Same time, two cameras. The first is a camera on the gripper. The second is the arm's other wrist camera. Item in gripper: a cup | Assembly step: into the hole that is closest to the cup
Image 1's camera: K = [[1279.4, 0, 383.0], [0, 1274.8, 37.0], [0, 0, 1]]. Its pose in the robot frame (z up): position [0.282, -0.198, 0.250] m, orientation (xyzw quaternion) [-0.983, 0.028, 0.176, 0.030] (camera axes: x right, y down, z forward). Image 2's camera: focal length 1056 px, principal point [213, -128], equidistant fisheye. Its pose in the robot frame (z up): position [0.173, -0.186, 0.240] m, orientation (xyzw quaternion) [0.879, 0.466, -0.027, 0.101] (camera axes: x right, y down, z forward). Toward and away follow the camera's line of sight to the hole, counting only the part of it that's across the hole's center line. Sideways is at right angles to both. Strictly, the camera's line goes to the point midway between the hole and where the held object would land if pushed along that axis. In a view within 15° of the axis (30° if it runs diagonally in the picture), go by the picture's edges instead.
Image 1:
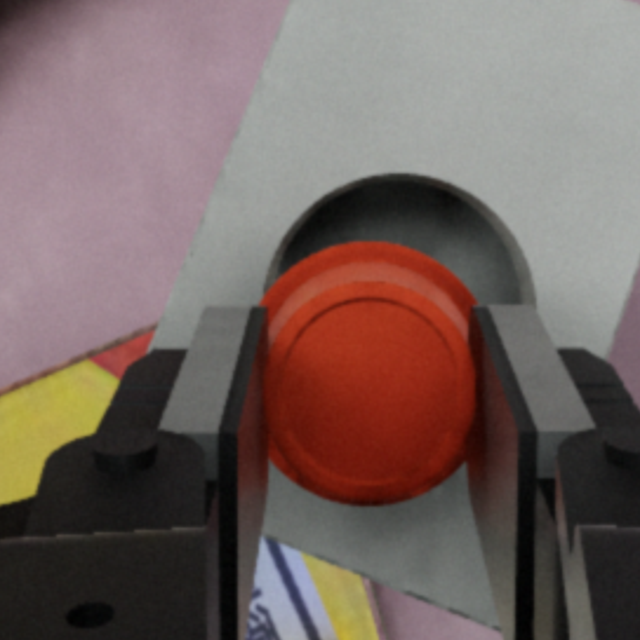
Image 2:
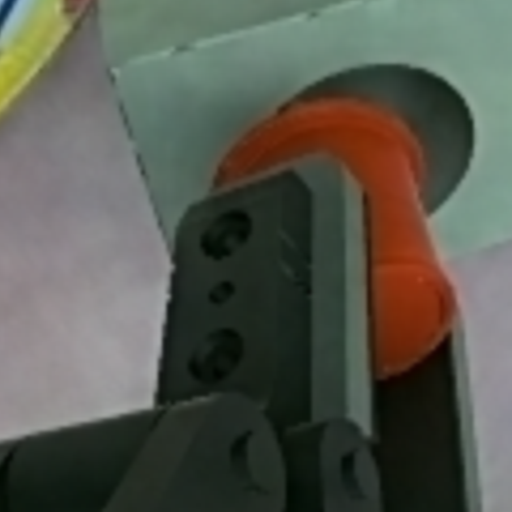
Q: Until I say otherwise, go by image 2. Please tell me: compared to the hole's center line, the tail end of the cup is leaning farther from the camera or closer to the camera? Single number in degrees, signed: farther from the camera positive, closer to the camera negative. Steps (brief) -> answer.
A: If it were straight, the cup would be seen about 42° from end-on
It's seen about 42° from end-on
Its tail end leans 42 - 42 = 0°
Answer: 0
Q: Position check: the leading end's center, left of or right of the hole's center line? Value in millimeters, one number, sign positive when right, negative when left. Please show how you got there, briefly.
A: Leading end at [316, 186], hole at [363, 162]
Gap along the axis ≈ 3.4 mm
Pushed straight in, it lands at [310, 171]
Its miss has a component of 52.4 px left
Scale that way ≈ 6.9 px/mm
Offset = 52.4 / 6.9 = 7.6 mm
Answer: -7.6
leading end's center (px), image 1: [368, 370]
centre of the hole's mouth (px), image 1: [399, 311]
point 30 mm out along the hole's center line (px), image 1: [405, 325]
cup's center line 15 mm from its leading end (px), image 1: [369, 379]
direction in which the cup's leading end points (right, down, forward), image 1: [-0.02, 0.19, 0.98]
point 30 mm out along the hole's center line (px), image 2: [425, 306]
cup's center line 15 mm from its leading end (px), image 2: [344, 256]
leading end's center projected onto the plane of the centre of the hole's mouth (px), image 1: [368, 367]
